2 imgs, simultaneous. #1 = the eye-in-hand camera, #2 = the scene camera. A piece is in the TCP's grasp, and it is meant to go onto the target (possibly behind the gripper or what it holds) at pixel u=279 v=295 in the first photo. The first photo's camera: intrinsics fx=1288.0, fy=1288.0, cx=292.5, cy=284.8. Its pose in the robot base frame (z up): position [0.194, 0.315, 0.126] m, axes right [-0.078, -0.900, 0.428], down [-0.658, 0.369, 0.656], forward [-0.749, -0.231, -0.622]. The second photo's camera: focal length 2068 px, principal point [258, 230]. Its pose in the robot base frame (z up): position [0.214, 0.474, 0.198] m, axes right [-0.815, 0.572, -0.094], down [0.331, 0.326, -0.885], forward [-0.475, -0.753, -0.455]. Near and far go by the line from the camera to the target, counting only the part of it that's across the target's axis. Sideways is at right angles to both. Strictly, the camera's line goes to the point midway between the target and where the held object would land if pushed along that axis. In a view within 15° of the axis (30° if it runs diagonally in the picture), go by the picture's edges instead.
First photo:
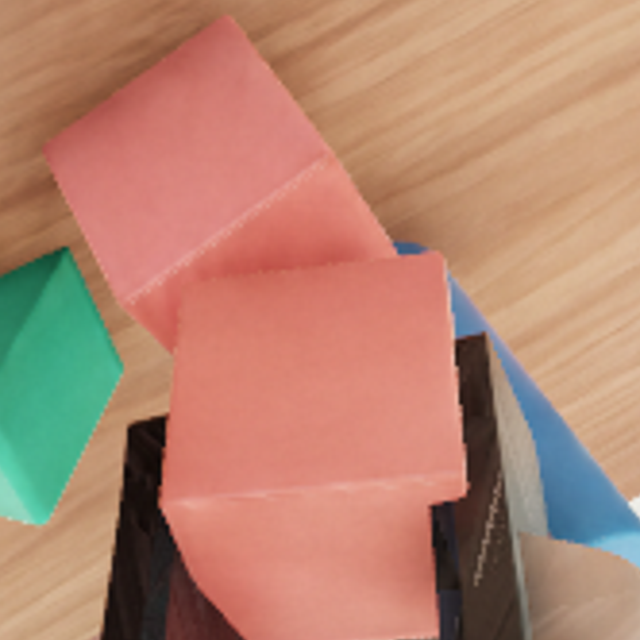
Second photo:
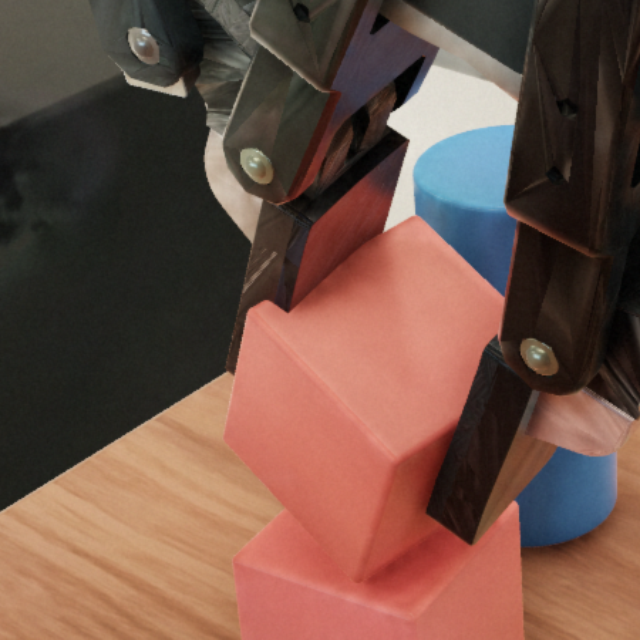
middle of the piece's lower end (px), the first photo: [330, 351]
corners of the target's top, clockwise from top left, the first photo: [117, 307], [334, 152], [420, 284], [232, 417]
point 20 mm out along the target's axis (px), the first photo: [356, 416]
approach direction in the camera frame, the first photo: [-0.43, -0.66, 0.62]
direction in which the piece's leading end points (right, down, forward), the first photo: [0.00, -0.73, 0.69]
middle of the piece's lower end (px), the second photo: [367, 460]
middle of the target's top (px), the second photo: [376, 528]
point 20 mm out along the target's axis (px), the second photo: [365, 405]
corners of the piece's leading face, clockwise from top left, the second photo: [218, 438], [379, 342], [516, 481], [355, 589]
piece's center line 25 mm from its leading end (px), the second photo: [401, 349]
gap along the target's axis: 10.0 mm
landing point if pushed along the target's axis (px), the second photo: [372, 520]
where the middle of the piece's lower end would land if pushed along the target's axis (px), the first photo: [293, 294]
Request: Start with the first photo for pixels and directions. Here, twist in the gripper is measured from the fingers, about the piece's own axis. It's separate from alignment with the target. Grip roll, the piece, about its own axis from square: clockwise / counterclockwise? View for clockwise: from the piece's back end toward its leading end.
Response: clockwise
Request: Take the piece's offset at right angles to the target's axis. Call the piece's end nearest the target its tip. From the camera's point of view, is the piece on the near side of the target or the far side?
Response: The far side.
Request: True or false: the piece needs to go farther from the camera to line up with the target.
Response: False
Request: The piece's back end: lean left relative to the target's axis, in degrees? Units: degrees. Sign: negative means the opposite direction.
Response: +23.6
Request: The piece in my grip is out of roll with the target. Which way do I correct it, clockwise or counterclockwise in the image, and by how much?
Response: Counterclockwise, by 15.9°.
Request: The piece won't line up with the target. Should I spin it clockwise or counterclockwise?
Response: Spin it 15.9° counterclockwise.
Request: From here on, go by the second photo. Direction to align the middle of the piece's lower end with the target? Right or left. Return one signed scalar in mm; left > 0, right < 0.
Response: -0.4
